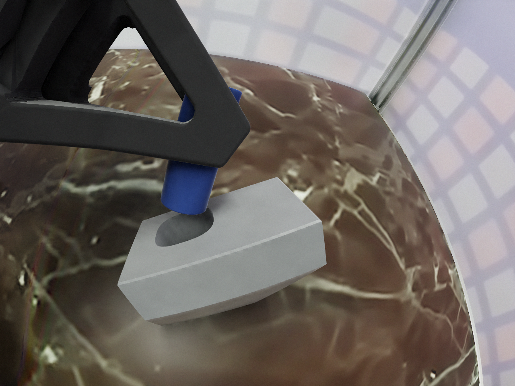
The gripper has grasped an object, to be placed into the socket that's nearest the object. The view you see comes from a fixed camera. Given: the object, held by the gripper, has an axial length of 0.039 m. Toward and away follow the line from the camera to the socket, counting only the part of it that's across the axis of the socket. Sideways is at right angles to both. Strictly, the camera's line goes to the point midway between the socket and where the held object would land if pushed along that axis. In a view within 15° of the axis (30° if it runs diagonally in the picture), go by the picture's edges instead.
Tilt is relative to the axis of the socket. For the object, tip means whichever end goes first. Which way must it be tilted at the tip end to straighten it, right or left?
right
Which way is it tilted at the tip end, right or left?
left
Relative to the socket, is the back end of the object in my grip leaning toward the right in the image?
Yes
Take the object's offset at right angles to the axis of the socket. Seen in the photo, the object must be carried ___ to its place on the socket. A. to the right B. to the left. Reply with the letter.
B
